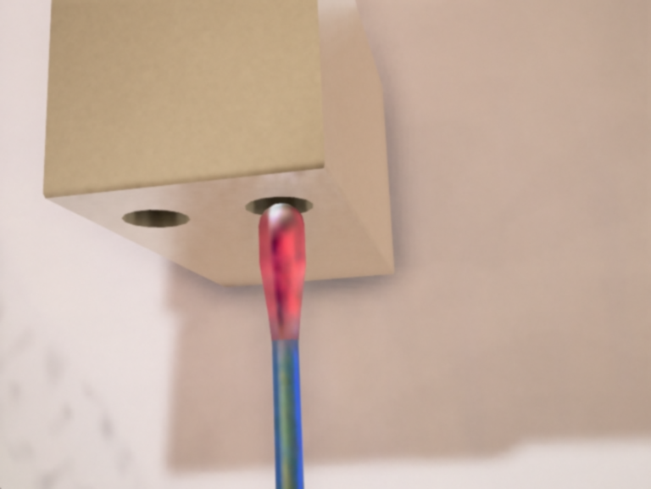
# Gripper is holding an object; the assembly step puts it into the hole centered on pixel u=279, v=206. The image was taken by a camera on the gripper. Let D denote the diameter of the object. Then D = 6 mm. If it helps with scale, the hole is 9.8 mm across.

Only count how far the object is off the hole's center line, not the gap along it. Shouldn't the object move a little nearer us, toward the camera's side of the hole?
No
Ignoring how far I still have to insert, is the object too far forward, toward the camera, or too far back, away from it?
It's too far forward.
